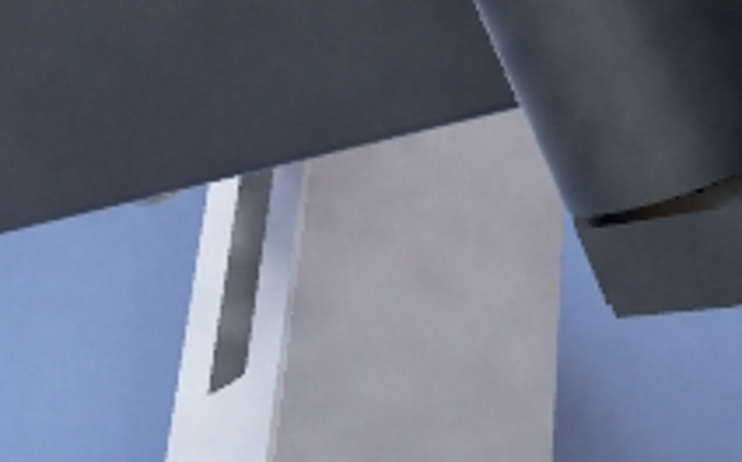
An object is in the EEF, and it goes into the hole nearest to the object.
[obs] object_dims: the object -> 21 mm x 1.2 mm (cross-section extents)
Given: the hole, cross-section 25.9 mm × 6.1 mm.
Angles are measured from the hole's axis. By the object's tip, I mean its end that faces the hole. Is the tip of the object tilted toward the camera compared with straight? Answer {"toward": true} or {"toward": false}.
{"toward": true}
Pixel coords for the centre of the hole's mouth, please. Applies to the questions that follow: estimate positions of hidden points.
(246, 245)
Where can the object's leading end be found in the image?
(176, 192)
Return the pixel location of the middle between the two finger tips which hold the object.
(51, 37)
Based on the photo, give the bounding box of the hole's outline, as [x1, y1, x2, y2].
[206, 102, 283, 398]
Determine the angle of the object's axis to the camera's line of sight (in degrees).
77°
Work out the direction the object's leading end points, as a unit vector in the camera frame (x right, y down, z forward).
[0.74, 0.67, 0.09]
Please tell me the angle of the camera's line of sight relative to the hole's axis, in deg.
67°
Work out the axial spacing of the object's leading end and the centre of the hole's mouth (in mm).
8.1 mm
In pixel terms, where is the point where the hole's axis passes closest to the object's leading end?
(162, 210)
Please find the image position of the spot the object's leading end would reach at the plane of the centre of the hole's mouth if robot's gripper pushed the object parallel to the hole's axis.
(260, 228)
